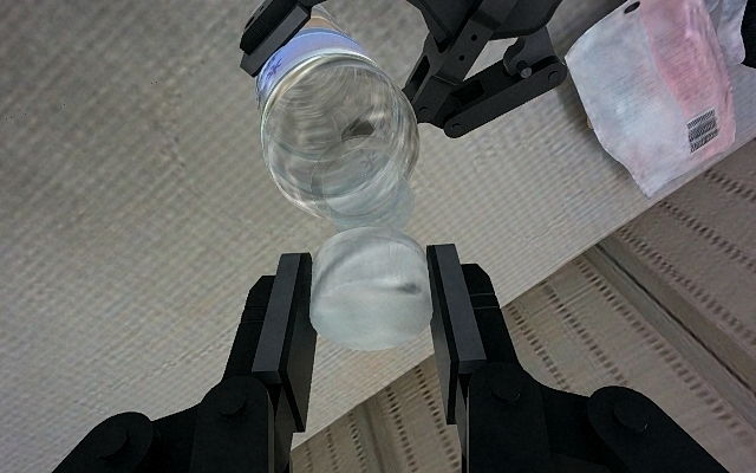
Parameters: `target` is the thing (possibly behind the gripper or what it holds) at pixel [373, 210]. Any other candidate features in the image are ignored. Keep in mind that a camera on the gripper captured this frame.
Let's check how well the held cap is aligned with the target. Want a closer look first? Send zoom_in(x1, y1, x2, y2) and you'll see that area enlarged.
zoom_in(200, 100, 470, 370)
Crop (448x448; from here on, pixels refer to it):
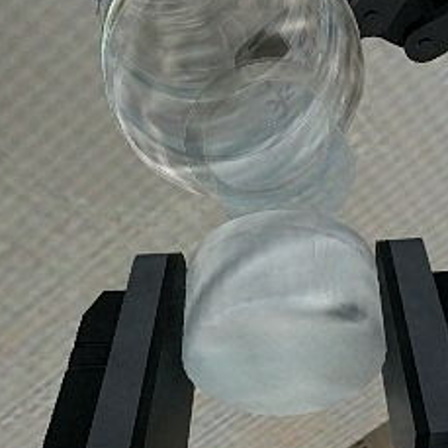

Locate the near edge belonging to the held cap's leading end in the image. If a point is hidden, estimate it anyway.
(250, 213)

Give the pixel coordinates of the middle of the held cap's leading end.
(282, 278)

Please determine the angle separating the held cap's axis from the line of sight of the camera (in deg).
49.8 deg

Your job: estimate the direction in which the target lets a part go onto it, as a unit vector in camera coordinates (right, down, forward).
[-0.26, -0.58, 0.78]

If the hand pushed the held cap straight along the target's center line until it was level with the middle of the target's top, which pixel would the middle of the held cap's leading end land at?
(259, 217)

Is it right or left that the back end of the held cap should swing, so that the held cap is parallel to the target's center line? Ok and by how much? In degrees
right, 14.4 deg

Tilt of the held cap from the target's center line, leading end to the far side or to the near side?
near side

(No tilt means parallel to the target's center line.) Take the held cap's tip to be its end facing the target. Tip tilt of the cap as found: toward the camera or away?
As found, the tip is tilted 5.2° toward the camera.

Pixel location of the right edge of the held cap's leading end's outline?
(376, 257)

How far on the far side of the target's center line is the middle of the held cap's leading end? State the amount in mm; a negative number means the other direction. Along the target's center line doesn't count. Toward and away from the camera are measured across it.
4.4

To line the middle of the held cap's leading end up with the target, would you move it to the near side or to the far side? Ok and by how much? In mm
near side, 4.4 mm

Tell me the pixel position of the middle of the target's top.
(288, 182)
